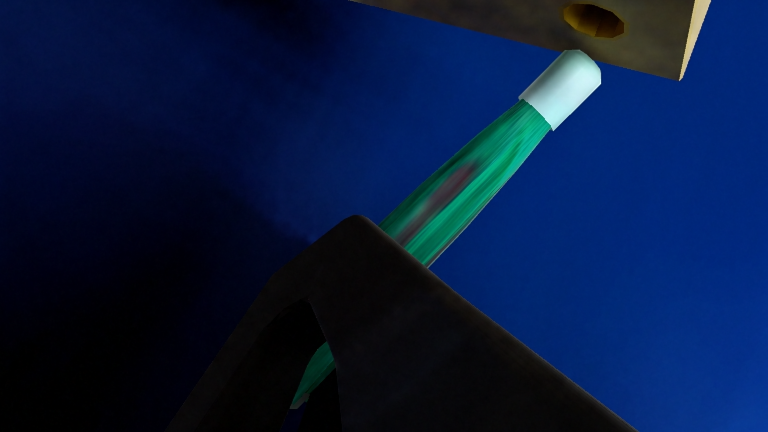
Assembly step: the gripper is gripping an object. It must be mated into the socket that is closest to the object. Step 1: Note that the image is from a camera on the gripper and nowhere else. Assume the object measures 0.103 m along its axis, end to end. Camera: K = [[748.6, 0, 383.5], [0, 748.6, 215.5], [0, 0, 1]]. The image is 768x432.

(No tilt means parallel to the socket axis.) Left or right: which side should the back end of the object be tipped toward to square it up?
Right
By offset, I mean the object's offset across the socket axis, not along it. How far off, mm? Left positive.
-1.1 mm
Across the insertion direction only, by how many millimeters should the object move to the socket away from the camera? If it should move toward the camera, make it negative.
-5.1 mm
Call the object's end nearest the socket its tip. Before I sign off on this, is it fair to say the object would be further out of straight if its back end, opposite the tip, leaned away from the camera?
Yes
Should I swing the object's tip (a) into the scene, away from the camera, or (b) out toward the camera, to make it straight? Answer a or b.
a
